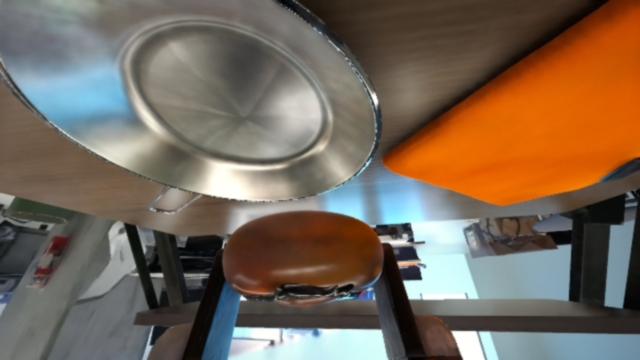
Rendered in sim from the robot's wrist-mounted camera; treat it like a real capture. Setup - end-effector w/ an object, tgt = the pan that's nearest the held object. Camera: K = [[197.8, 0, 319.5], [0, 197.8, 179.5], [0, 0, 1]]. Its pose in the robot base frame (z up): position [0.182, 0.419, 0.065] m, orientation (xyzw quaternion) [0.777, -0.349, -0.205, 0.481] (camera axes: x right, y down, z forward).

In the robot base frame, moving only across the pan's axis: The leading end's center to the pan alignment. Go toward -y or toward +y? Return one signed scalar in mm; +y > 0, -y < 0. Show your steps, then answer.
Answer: Move to the right ≈ -35.4 mm, along [0.46, -0.89, 0.00]
Move away from the viewer ≈ -4.4 mm, along [-0.89, -0.46, 0.00]
y: -35.4 × -0.89 + -4.4 × -0.46 = 33.5 mm
Final answer: 33.5

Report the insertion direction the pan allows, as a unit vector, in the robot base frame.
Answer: [0.00, 0.00, -1.00]

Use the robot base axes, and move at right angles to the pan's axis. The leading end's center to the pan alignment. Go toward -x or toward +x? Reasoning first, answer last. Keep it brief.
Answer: Move to the right ≈ -35.4 mm, along [0.46, -0.89, 0.00]
Move away from the viewer ≈ -4.4 mm, along [-0.89, -0.46, 0.00]
x: -35.4 × 0.46 + -4.4 × -0.89 = -12.4 mm
Final answer: -x

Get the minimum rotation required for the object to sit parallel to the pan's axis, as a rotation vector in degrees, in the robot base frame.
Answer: [3, -5, 0]

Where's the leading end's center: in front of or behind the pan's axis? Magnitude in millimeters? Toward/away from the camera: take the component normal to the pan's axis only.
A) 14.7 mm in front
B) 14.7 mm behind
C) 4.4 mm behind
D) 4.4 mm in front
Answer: C

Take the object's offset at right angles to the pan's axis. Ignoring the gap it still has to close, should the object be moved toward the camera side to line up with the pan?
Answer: Yes

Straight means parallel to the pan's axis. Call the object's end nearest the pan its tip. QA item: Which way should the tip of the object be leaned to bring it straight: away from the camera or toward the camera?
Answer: The tip should be leaned 5° toward the camera.

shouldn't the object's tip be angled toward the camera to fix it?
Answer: yes
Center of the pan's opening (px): (237, 153)
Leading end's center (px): (305, 231)
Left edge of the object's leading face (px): (242, 228)
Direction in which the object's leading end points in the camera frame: [-0.04, -0.85, 0.53]
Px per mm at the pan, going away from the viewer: 1.2
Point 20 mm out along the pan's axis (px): (229, 190)
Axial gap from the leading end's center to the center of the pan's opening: 35.7 mm
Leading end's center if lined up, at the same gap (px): (222, 225)
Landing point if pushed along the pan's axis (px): (306, 166)
